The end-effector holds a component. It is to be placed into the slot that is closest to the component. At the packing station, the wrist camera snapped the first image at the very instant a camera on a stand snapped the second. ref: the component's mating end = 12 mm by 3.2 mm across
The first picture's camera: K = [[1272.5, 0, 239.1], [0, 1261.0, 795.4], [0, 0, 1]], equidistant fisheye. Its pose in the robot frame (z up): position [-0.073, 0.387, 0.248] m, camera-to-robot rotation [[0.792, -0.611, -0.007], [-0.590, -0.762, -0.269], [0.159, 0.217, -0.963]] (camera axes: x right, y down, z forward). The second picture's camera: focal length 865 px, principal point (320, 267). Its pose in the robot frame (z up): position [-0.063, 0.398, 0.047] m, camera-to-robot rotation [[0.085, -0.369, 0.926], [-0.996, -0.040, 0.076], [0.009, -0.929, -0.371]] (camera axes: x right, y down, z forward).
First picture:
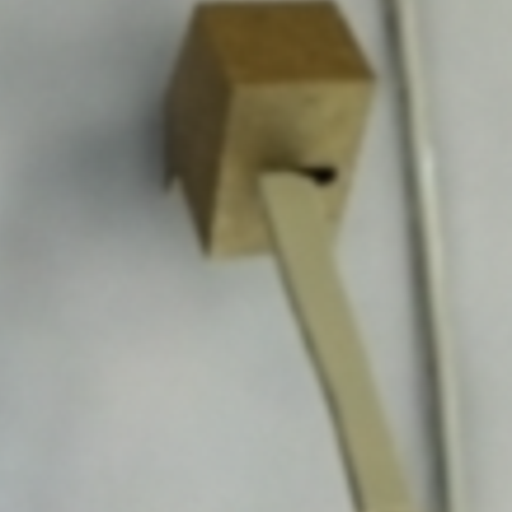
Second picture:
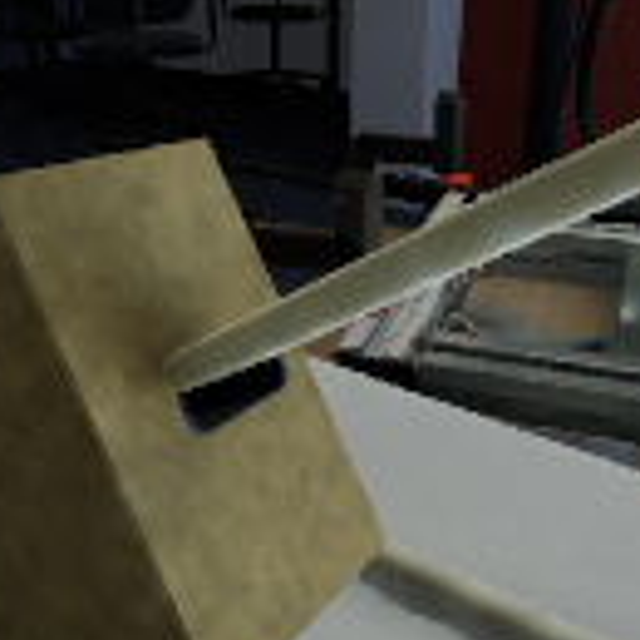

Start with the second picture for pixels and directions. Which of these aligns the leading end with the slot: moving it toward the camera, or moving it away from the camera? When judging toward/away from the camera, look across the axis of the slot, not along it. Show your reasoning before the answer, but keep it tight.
The second picture: leading end at (203, 365), slot at (236, 384)
The first picture: leading end at (281, 174), slot at (300, 177)
Let g be the gap along the axis, d the offset away from the second picture's camera, and s the offset downward in the second picture
s ≈ -2.7 mm
In the second picture it looks -2.2 mm out along the axis: 0.71 g + 0.7 d + 0.02 s = -2.2
In the first picture it looks -3.2 mm across the axis (right is positive): 0.87 d - 0.49 s = -3.2
Solving: g = 2.1 mm, d = -5.2 mm
Answer: away
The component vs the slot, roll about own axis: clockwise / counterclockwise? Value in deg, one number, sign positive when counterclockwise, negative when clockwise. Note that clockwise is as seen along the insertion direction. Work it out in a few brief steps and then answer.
Across its leading end, its midline runs from (196, 348) to (209, 382)
Matched to the slot, that would run from (195, 349) to (211, 381)
So it's rolled about 5° clockwise
Answer: -5
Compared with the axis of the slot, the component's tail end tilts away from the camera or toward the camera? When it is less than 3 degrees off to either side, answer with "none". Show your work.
Leading end at (203, 365)
30 mm back along its center line: (457, 244)
If it were straight, that would be at (486, 247)
The difference has a component of 23.7 px toward the camera
At about 6.94 px/mm, that's 23.7 / 6.94 = 3.4 mm
Its tail end leans asin(3.4 / 30) = 7° that way, so its leading end points away from the camera
Answer: toward
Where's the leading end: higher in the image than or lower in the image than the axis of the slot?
higher
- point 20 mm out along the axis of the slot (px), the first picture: (329, 246)
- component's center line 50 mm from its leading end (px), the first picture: (327, 362)
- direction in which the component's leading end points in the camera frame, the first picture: [-0.13, -0.92, 0.37]
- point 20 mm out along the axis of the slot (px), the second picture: (400, 321)
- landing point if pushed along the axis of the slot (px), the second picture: (188, 371)
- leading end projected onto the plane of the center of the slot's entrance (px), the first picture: (278, 167)
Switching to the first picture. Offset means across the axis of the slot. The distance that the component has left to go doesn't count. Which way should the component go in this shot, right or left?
It should go right.
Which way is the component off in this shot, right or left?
It's off to the left.
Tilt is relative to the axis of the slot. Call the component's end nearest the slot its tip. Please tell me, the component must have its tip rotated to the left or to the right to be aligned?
To the left.
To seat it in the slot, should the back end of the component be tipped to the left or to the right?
right
